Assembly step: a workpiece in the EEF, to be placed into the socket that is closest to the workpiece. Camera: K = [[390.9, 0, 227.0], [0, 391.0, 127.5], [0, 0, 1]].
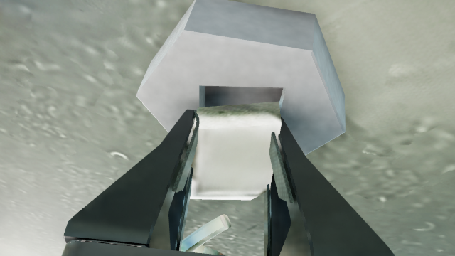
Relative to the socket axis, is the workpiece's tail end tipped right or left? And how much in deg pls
right, 5 degrees
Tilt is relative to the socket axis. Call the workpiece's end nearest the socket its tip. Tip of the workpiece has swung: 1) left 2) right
1
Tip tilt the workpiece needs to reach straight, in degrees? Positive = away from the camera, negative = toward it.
-17°
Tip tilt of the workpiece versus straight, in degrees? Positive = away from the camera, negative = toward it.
+17°
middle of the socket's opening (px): (238, 114)
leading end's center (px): (234, 136)
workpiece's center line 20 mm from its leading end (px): (232, 167)
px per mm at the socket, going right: 2.2
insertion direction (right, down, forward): [0.18, -0.77, 0.62]
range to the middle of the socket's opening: 17.7 cm
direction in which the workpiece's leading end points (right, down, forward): [0.06, -0.58, 0.81]
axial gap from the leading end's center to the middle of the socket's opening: 13 mm
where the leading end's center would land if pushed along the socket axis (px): (238, 114)
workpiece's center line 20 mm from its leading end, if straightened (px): (225, 175)
